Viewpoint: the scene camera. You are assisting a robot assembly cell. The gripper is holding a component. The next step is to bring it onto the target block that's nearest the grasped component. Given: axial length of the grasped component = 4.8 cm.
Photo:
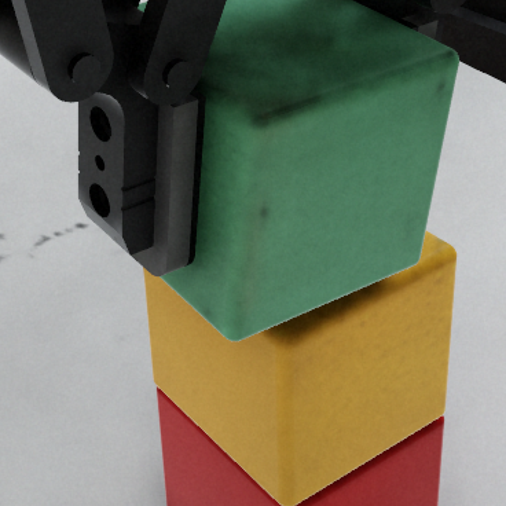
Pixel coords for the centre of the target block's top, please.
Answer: (291, 235)
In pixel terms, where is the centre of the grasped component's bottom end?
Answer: (247, 240)
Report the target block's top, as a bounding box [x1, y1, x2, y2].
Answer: [137, 150, 461, 341]
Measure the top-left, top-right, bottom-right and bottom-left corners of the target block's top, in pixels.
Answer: (137, 225), (297, 150), (461, 245), (284, 341)
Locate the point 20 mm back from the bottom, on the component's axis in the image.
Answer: (256, 157)
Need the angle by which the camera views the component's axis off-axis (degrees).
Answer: 54
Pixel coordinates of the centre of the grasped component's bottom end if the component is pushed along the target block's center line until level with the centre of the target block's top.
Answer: (248, 267)
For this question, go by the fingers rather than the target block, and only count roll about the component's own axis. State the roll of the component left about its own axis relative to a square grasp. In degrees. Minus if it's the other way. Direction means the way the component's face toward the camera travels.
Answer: +1
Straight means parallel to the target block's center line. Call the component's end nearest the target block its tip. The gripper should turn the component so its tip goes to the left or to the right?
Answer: So the tip goes to the right.
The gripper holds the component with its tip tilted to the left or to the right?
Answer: The tip is tilted to the left.
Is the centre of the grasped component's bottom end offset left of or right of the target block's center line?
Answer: left
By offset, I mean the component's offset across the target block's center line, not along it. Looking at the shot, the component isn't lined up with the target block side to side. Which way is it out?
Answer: Left
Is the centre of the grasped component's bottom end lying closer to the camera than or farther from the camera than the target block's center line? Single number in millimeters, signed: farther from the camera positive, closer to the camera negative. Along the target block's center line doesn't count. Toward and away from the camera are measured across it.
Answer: -11.1
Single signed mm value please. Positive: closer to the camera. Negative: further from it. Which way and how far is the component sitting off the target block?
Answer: 11.1
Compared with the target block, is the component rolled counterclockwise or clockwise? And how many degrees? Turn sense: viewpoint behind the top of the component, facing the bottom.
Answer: 1° clockwise
